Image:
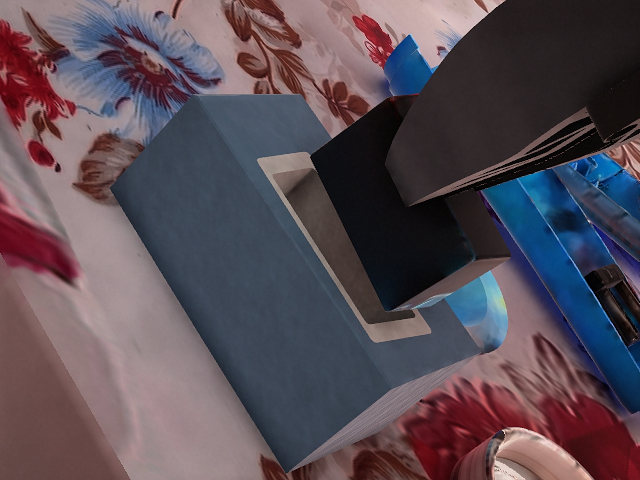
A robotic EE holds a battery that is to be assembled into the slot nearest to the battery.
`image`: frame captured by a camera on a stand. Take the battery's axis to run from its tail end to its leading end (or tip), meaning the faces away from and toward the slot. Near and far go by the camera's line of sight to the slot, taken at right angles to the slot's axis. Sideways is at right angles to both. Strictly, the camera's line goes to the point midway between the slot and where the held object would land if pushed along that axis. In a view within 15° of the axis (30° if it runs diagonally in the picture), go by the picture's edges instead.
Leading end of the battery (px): [365, 231]
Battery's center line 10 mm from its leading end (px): [397, 210]
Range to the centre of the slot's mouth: 28.5 cm
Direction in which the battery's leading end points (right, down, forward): [-0.70, 0.47, 0.54]
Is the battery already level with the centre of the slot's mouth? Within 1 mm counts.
No
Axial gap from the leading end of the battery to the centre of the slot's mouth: 8 mm
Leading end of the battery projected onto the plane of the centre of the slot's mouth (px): [344, 251]
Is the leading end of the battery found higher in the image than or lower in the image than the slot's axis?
Lower
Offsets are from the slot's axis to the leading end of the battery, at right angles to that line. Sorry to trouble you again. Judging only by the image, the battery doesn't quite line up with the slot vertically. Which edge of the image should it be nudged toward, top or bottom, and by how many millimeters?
Top, 2 mm
